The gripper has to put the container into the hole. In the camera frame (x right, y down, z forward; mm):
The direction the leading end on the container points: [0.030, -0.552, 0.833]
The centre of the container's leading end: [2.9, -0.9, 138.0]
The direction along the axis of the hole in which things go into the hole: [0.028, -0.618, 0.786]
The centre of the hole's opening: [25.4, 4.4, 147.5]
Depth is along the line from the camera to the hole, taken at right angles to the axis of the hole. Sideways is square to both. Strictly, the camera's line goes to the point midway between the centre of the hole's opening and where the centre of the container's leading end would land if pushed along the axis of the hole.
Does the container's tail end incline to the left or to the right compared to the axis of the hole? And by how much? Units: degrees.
0.4° right
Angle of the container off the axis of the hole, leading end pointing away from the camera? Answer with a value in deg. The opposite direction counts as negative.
+4.7
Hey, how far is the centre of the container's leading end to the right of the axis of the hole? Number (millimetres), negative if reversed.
-21
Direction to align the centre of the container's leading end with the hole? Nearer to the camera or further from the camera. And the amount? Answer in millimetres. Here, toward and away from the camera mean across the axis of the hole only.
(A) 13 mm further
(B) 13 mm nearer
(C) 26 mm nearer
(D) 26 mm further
A
